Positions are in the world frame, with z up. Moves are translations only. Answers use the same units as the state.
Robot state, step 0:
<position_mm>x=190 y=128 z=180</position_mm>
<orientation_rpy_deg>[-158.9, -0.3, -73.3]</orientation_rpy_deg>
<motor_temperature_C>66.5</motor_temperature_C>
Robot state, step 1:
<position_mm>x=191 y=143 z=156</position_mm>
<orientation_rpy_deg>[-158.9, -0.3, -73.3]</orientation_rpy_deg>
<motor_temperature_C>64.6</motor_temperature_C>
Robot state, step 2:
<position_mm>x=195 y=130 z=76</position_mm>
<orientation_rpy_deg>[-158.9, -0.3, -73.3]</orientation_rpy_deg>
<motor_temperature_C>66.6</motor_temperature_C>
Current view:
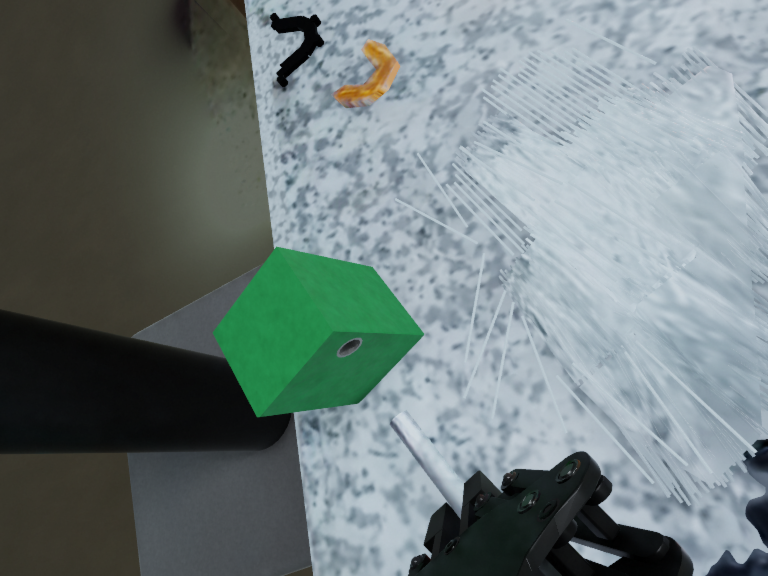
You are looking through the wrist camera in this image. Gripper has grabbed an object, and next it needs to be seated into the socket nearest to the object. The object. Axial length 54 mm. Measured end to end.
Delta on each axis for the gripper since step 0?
x=5 y=2 z=-104
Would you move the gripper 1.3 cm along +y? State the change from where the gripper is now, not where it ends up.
x=0 y=13 z=0
